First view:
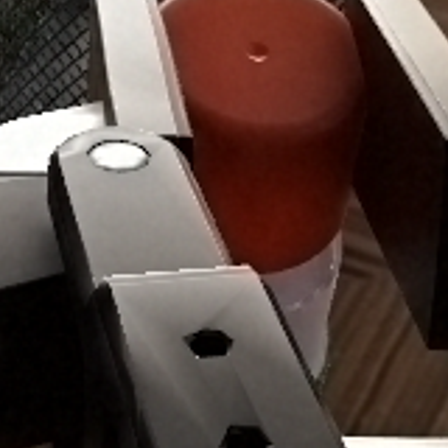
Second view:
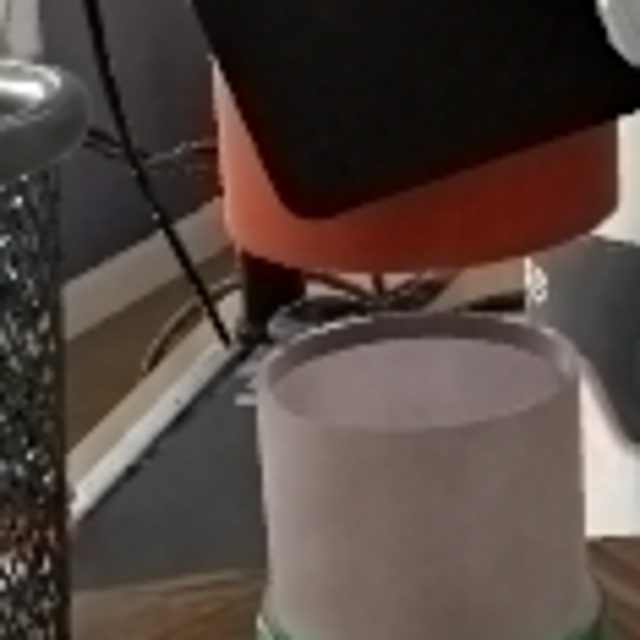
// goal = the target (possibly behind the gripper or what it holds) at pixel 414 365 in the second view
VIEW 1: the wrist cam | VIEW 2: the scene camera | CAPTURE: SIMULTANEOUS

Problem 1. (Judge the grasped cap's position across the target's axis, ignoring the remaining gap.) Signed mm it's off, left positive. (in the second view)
-1.0 mm
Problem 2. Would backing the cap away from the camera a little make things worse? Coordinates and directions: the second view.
No
